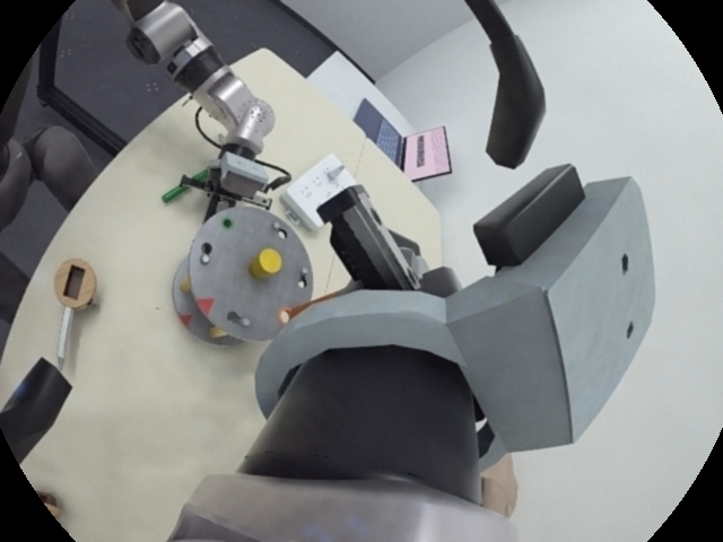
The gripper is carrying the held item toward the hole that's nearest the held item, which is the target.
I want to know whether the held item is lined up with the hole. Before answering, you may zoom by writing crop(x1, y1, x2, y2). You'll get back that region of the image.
crop(210, 240, 330, 360)
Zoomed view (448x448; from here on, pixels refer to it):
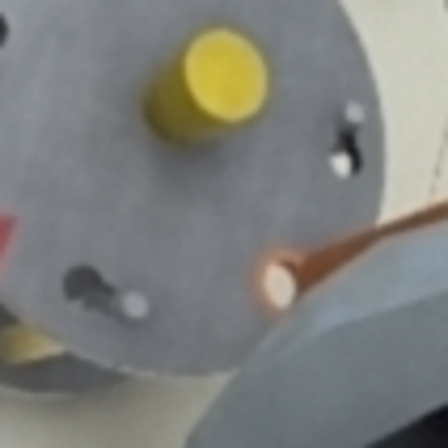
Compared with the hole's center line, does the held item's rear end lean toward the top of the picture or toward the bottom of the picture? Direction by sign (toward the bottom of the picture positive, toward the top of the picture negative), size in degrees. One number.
-1
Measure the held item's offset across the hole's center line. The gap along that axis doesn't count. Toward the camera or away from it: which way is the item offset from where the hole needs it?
Toward
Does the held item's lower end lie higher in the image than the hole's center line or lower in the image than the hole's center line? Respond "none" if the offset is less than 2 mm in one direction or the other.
none
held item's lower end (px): (312, 277)
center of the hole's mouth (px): (285, 283)
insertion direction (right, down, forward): [-0.71, 0.28, 0.64]
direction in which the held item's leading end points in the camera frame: [-0.71, 0.30, 0.64]
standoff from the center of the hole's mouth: 20 mm
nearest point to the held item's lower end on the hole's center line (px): (325, 272)
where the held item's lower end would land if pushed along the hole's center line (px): (272, 289)
